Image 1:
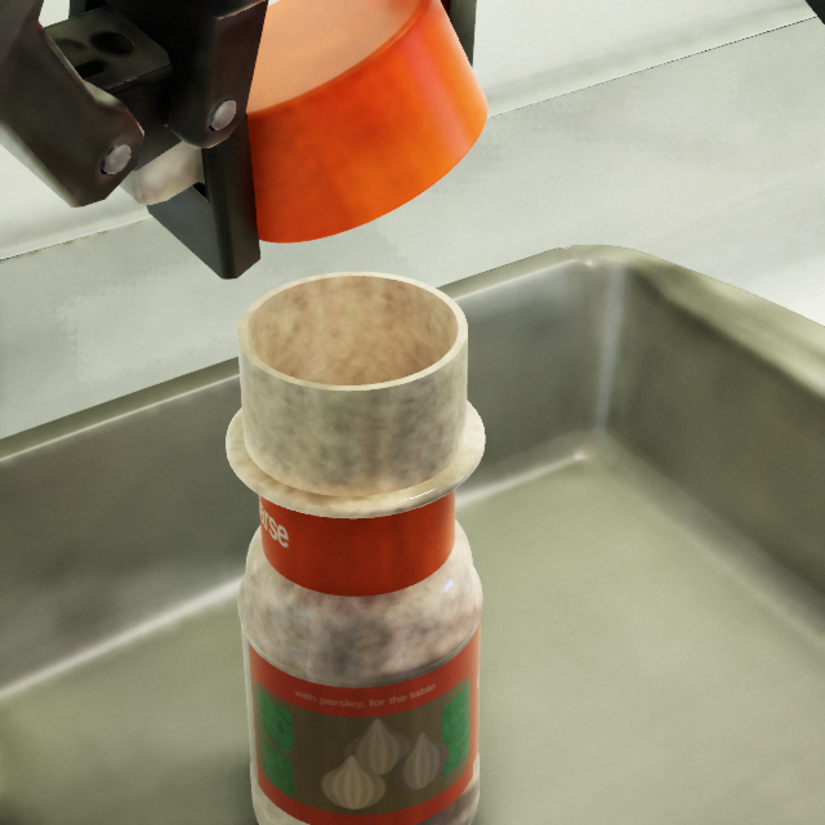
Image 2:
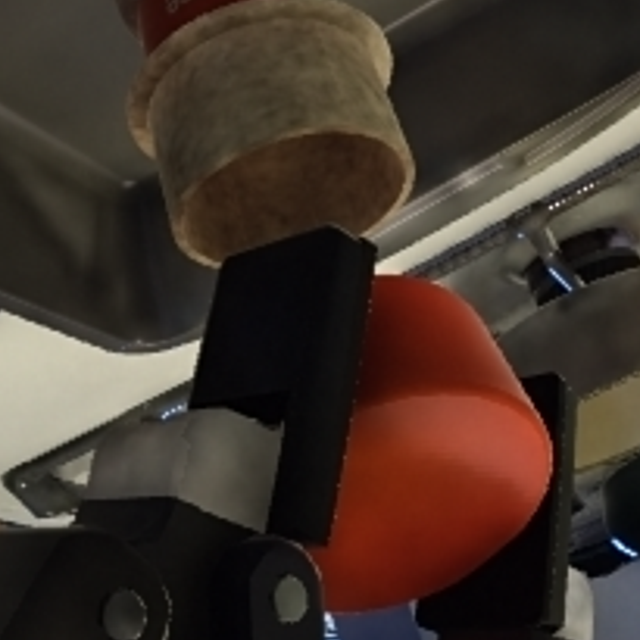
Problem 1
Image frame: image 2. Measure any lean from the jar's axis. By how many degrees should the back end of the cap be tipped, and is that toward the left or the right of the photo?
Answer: 4°, toward the left.
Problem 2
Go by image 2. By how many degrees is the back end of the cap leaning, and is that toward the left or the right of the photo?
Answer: 4°, toward the right.
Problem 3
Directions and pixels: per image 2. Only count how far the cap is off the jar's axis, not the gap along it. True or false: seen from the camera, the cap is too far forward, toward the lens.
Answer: False
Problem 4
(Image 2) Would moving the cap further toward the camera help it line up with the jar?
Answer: Yes
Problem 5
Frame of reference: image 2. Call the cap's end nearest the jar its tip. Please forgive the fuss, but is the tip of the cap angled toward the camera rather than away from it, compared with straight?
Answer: No
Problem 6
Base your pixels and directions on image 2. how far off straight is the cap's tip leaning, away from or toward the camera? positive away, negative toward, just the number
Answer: +24°
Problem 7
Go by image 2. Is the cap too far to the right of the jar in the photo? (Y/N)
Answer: N
